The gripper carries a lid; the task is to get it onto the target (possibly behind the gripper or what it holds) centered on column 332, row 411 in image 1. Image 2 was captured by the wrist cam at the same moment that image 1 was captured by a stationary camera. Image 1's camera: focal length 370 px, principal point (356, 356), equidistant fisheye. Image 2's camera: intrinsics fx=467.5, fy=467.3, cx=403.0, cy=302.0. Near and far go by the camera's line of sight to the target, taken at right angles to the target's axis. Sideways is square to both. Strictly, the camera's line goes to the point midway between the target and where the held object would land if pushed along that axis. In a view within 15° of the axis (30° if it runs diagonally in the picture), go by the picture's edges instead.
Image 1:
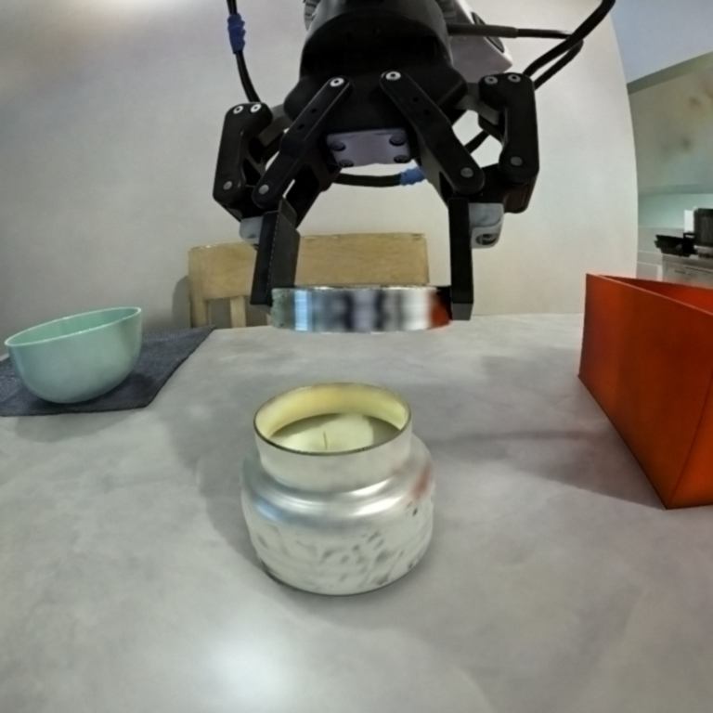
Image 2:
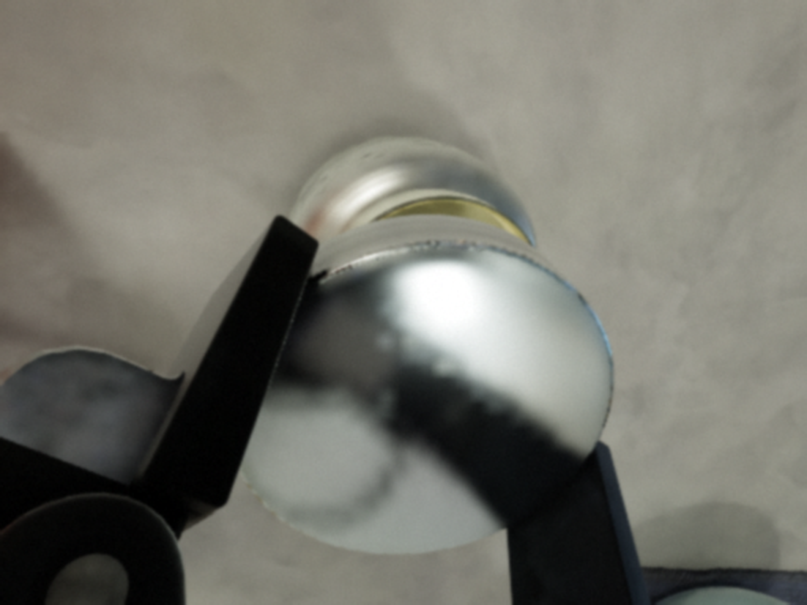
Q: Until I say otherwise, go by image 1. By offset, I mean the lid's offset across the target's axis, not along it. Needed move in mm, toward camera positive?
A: 4 mm
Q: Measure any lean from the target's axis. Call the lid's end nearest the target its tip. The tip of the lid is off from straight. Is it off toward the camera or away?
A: toward
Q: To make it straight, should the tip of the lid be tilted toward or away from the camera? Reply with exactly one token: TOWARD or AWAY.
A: AWAY
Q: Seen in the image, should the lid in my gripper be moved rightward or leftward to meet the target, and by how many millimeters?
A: Leftward, 12 mm
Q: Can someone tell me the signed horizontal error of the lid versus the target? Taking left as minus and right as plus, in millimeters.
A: +12 mm
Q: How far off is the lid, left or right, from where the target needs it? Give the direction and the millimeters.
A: 12 mm right
